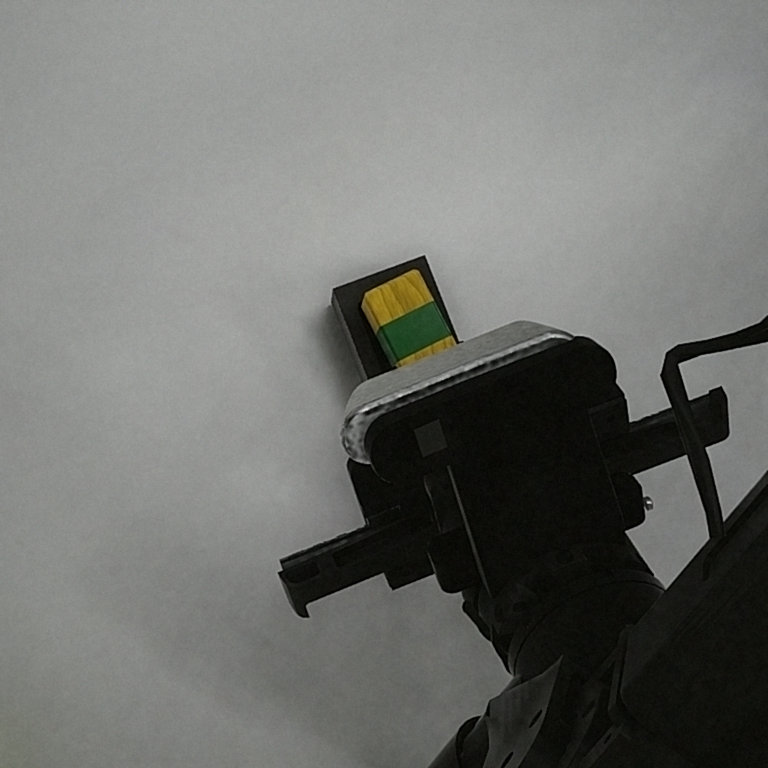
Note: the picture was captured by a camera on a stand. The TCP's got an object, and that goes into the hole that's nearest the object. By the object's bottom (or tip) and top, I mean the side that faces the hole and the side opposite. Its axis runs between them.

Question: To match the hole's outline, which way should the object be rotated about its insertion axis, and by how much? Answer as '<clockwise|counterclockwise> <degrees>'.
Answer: clockwise 6
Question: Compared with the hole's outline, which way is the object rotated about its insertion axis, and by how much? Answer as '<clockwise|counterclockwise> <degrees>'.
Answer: counterclockwise 6
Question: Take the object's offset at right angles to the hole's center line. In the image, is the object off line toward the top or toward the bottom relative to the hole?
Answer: Toward the top
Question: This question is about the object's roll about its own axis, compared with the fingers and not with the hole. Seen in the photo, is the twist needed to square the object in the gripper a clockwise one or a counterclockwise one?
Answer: It's a clockwise twist.
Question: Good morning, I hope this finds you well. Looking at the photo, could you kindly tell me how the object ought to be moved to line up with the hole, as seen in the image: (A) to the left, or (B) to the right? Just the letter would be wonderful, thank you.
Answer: A
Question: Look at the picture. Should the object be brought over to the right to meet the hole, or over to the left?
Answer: left
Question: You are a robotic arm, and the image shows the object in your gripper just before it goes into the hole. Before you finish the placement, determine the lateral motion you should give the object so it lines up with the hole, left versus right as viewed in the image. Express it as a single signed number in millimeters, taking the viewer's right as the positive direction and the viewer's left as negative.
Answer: -2.7 mm
